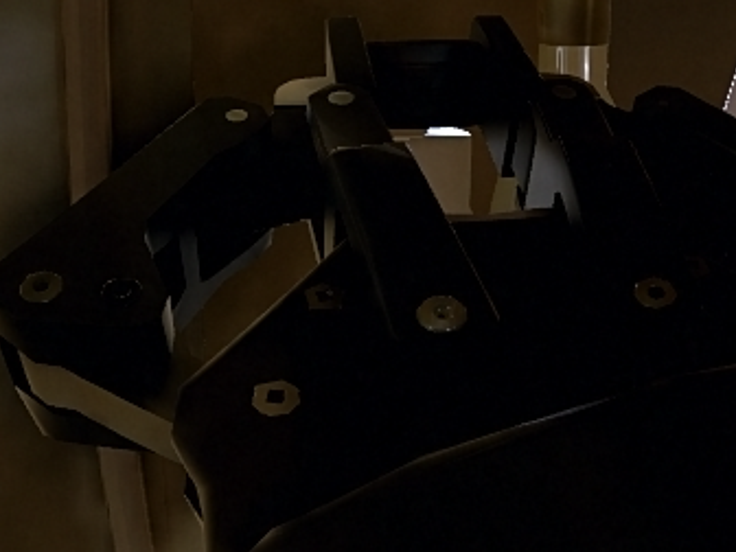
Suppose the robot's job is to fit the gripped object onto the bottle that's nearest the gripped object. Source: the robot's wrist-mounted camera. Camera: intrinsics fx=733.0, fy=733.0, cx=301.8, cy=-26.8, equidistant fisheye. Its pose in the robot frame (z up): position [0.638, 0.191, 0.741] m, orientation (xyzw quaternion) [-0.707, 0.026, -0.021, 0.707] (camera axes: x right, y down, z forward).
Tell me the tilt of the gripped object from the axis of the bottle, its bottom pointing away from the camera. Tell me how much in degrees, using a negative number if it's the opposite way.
-8
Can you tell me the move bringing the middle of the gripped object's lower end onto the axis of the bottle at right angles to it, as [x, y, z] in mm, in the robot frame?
[-0.3, 0.1, 0.0]
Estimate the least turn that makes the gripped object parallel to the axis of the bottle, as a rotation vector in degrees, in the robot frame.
[8, -1, 0]
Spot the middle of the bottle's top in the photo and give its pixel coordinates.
(417, 136)
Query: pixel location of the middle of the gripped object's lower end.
(418, 125)
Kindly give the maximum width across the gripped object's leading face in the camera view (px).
130
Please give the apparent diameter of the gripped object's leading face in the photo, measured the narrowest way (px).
9
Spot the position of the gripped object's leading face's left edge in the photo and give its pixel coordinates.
(354, 125)
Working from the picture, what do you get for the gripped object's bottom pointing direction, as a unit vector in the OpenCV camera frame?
[0.00, 0.99, -0.14]
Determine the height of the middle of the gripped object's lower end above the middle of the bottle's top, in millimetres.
2.6
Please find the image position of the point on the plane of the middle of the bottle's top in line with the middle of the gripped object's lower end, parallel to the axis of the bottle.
(418, 136)
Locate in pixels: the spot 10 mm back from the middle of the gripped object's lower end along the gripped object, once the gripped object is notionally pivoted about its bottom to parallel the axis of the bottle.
(419, 82)
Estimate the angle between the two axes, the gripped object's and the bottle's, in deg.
8
